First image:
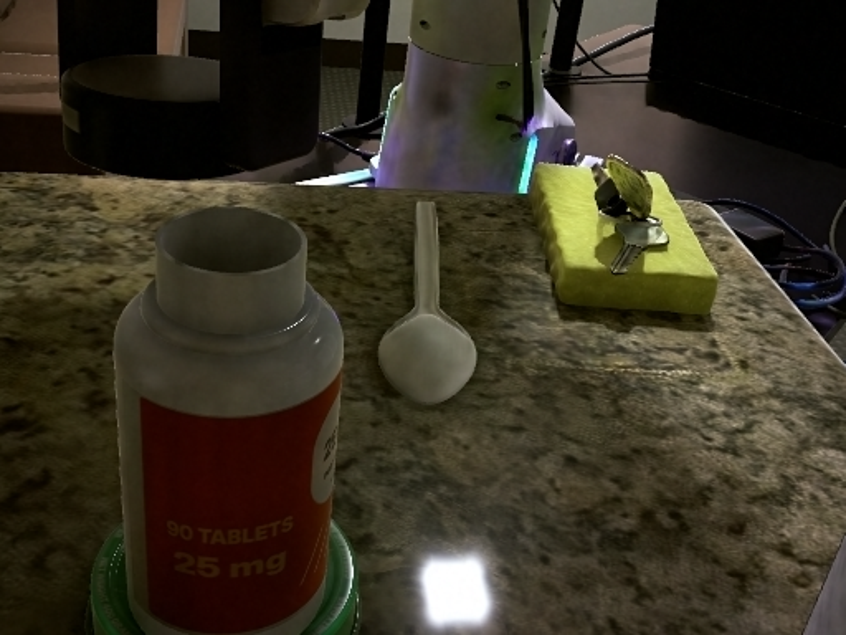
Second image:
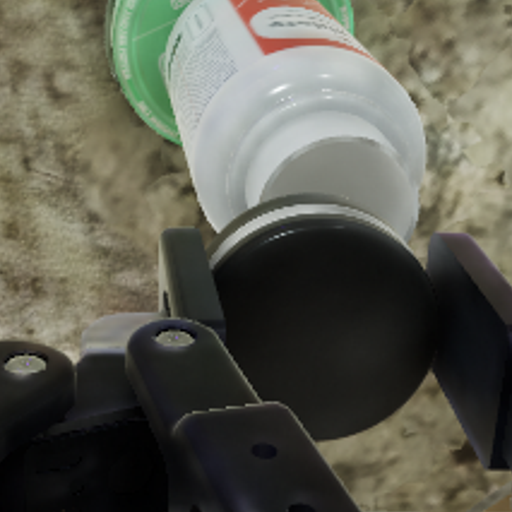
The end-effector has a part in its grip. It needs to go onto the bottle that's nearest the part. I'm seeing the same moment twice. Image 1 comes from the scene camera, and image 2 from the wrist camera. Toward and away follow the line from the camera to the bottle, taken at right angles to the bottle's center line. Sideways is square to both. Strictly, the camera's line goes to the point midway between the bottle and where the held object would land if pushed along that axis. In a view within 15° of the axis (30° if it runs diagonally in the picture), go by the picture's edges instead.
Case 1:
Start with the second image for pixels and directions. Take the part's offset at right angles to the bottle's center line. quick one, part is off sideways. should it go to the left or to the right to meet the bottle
to the right

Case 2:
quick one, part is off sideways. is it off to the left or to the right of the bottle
to the left

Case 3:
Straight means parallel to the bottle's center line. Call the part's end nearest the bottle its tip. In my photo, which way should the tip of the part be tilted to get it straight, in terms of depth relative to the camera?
Toward the camera

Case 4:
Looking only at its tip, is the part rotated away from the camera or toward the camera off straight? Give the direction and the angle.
Away from the camera, 5°

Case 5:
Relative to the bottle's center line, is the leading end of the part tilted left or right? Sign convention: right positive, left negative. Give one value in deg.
1

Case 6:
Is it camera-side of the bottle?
No.
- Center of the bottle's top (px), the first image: (232, 238)
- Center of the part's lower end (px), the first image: (169, 148)
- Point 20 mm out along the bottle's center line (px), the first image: (233, 150)
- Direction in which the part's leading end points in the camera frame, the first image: [-0.10, 0.89, 0.44]
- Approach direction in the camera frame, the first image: [-0.11, 0.85, 0.52]
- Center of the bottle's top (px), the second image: (338, 212)
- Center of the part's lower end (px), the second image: (304, 298)
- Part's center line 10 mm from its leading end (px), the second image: (314, 325)
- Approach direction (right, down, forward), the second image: [-0.08, -0.35, 0.93]
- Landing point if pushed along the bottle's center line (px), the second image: (282, 247)
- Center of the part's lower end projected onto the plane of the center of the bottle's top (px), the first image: (171, 233)
